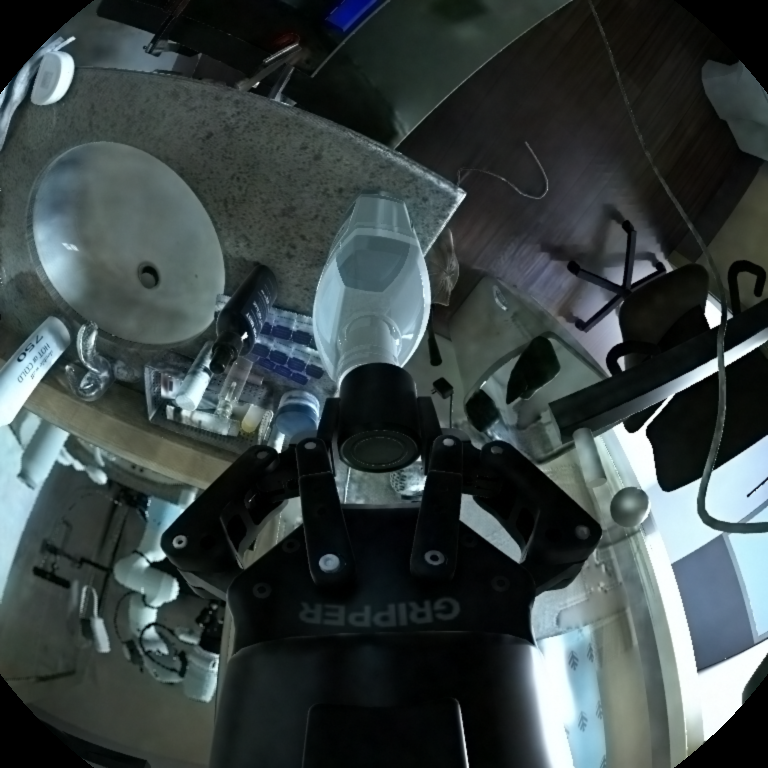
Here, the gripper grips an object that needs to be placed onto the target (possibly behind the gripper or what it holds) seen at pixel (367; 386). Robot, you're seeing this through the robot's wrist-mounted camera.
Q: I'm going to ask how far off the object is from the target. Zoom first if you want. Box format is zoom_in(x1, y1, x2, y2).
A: zoom_in(290, 320, 460, 490)
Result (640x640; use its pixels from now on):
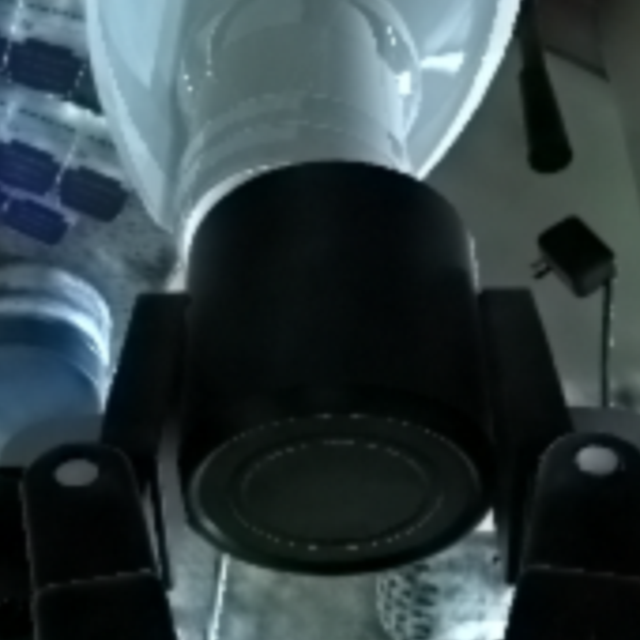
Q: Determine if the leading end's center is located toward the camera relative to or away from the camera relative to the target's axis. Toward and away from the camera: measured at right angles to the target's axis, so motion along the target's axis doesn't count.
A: Away
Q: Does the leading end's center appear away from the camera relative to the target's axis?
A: Yes
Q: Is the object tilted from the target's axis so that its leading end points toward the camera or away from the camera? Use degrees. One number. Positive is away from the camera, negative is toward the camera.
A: -1.5
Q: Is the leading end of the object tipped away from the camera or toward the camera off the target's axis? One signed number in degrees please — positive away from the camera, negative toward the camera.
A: -1.5
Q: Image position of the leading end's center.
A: (331, 264)
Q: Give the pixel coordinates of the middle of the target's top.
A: (293, 249)
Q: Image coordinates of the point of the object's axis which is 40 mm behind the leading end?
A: (335, 496)
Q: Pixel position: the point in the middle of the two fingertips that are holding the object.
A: (332, 345)
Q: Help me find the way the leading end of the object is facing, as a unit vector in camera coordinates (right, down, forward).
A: [-0.02, -0.71, 0.71]
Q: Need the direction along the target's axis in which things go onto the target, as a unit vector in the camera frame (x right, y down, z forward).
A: [-0.02, -0.69, 0.73]
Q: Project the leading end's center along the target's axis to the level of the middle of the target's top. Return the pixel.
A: (331, 256)
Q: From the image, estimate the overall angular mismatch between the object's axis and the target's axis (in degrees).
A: 1.5°
